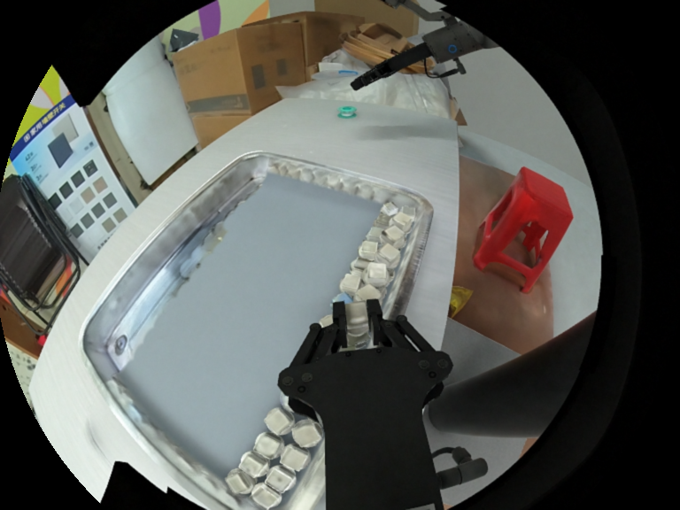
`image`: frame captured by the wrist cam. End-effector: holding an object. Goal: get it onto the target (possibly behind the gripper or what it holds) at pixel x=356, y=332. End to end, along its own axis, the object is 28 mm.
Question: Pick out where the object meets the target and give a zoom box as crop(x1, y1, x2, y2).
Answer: crop(290, 280, 390, 380)
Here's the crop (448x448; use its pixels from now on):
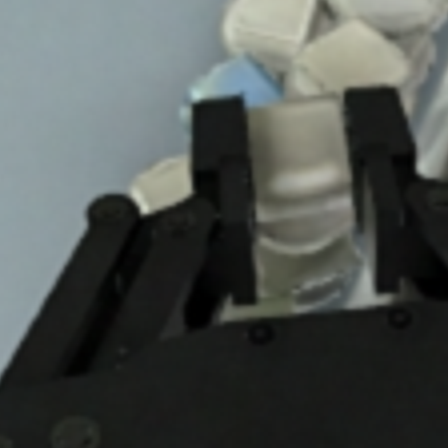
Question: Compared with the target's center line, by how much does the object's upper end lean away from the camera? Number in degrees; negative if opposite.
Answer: +1
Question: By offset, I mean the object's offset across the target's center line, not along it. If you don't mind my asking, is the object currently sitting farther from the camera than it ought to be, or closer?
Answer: closer
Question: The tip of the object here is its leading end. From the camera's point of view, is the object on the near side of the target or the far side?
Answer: The near side.
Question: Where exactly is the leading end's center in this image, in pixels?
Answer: [294, 207]
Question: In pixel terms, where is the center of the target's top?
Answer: [300, 237]
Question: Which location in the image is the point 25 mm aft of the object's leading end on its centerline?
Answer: [297, 153]
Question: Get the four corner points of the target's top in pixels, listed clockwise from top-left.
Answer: [235, 209], [328, 177], [366, 263], [270, 298]
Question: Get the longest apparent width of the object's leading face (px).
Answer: 106 px
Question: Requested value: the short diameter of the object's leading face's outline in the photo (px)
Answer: 96 px
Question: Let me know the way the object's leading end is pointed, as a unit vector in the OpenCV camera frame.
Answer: [0.04, 0.62, 0.78]
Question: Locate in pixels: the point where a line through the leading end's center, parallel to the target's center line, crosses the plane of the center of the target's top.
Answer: [290, 246]
